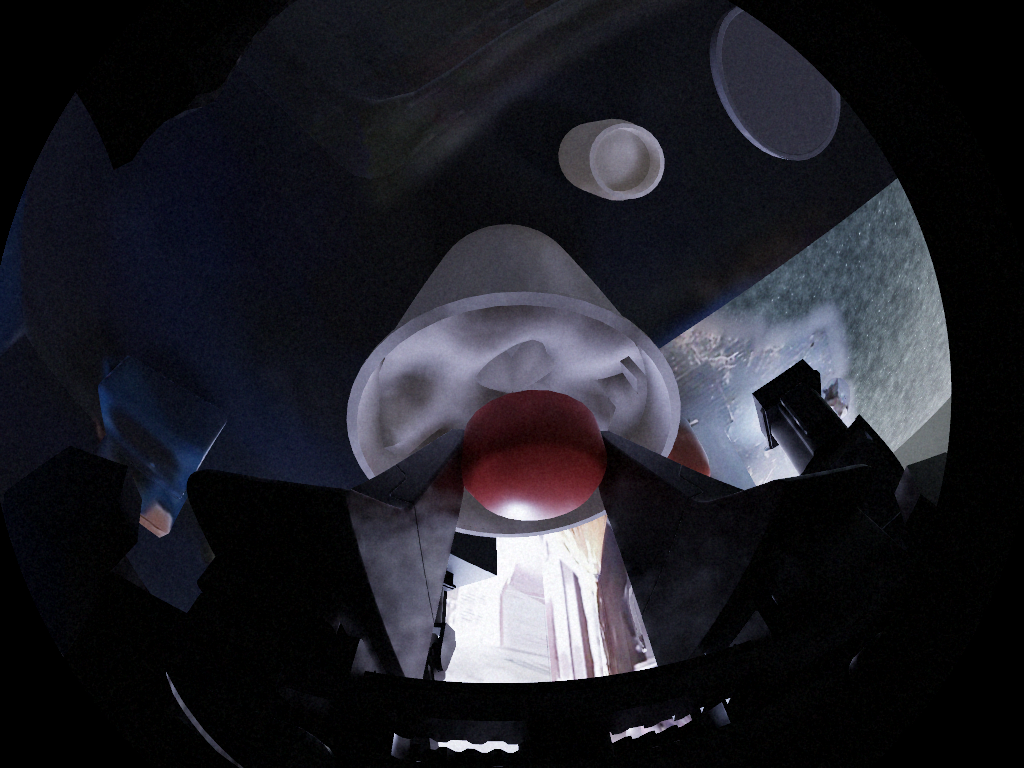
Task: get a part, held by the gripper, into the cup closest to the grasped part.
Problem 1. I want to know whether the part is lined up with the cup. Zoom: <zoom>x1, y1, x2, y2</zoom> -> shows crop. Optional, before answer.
<zoom>240, 120, 800, 680</zoom>
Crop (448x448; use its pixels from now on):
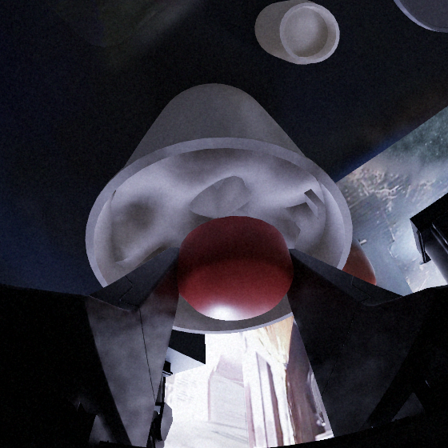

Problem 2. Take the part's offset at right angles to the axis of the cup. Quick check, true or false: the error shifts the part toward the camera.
True

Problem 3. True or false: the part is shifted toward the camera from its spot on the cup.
True

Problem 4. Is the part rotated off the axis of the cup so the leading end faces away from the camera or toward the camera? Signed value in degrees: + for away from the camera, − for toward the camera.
-1

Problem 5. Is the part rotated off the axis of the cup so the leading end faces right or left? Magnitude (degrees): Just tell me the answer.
right, 1°
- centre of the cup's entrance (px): (220, 267)
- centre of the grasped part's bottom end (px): (233, 258)
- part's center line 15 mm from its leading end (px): (236, 290)
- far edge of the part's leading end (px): (235, 291)
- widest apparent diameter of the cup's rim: 251 px
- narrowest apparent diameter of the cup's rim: 183 px
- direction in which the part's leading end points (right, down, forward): [-0.03, -0.61, 0.79]
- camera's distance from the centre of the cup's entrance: 11.9 cm
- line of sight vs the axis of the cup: 48°
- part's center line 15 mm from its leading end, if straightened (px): (236, 289)
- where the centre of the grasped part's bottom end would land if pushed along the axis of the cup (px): (232, 252)
